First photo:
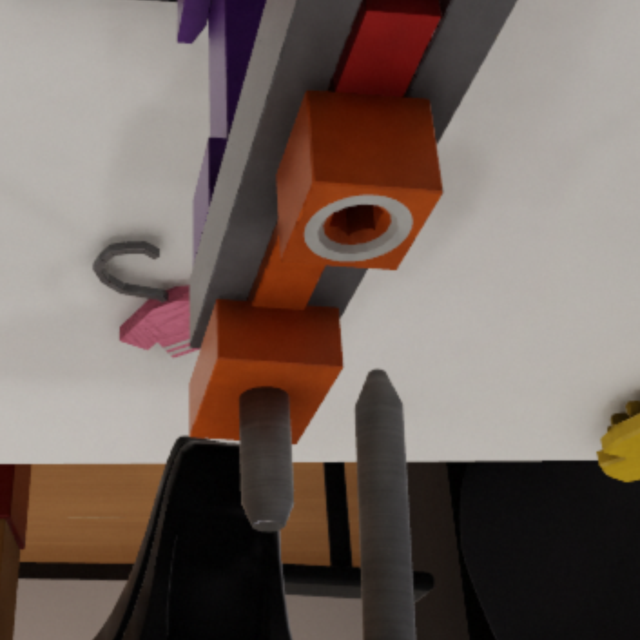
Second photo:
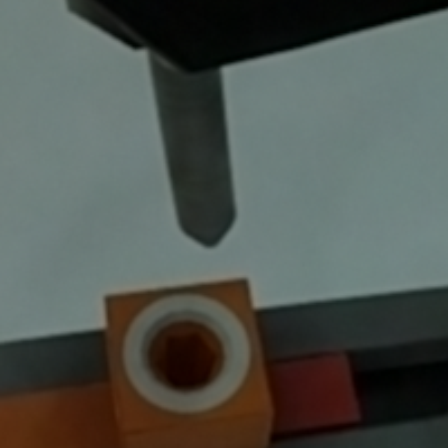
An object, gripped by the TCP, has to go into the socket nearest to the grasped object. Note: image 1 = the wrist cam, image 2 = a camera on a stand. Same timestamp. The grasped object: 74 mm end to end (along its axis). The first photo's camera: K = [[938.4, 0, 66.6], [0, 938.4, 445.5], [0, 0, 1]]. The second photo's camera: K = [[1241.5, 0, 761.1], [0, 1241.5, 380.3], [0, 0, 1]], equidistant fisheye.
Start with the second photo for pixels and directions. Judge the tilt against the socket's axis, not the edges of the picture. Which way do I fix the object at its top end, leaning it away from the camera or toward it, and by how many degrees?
Away from the camera, 2°

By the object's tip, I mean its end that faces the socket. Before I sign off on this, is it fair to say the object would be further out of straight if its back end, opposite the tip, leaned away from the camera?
No

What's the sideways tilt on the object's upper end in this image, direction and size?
Left, 7°

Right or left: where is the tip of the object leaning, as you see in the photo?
right

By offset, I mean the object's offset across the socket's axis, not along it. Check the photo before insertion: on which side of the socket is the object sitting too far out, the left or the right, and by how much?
The right, 1.9 mm

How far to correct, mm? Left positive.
1.9 mm
